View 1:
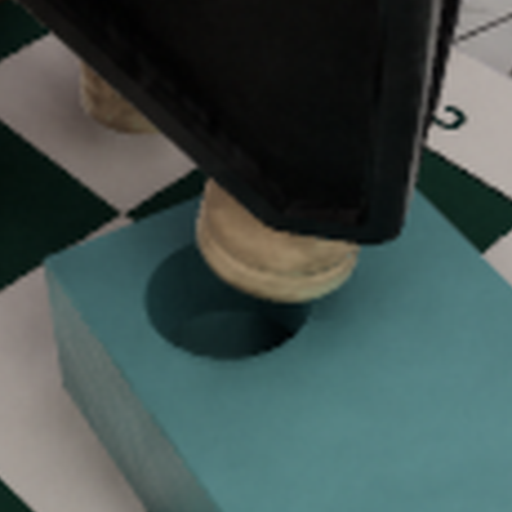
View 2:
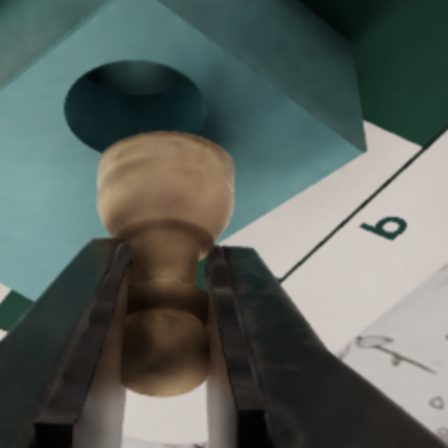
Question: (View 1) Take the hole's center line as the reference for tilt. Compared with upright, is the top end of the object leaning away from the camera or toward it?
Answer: toward
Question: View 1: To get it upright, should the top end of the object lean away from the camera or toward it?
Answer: away
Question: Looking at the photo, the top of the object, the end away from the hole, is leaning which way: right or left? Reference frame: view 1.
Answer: right
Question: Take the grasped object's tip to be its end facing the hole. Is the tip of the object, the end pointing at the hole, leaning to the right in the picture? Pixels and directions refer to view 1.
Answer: No
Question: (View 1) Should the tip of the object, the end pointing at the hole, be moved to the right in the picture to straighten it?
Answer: Yes
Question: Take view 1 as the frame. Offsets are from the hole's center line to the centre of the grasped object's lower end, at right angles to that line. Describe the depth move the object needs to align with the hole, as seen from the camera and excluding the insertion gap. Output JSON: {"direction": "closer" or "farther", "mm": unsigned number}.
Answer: {"direction": "closer", "mm": 2.5}
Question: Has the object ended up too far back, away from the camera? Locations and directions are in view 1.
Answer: Yes
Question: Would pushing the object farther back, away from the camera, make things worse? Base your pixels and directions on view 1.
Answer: Yes
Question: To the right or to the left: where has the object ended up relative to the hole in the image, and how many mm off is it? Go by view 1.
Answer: To the right, 5.0 mm
